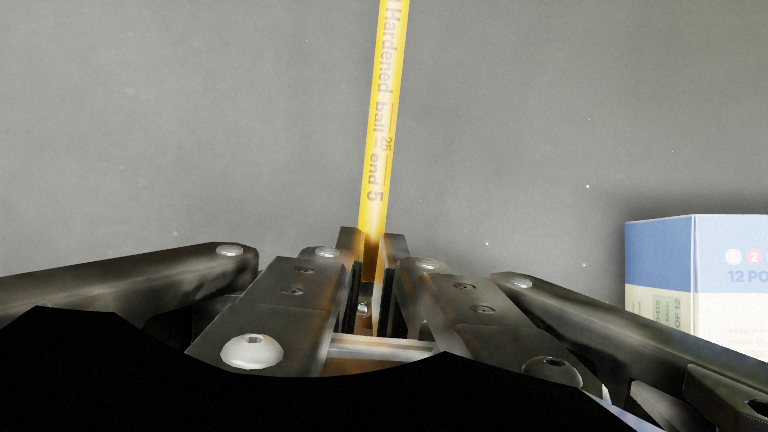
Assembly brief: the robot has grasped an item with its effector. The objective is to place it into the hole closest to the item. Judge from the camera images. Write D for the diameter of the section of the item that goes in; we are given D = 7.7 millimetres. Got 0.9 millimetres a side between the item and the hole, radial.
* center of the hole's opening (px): (373, 319)
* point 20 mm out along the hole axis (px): (368, 258)

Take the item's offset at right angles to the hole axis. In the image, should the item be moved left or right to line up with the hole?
Right
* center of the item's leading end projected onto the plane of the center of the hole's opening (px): (362, 319)
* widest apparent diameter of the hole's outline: 32 px
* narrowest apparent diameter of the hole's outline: 18 px
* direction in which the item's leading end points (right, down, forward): [-0.10, 0.98, 0.16]

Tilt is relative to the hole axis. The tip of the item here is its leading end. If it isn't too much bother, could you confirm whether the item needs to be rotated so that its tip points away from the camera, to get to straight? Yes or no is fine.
Yes

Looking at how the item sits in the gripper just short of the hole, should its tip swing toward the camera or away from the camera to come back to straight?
Its tip should swing 12° away from the camera.
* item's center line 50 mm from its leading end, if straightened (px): (346, 148)

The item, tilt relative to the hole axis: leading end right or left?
left

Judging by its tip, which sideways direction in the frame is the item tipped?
Left
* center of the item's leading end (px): (362, 315)
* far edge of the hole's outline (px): (373, 311)
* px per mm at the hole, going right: 3.4

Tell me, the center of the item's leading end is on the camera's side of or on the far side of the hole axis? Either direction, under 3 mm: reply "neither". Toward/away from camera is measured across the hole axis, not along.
neither
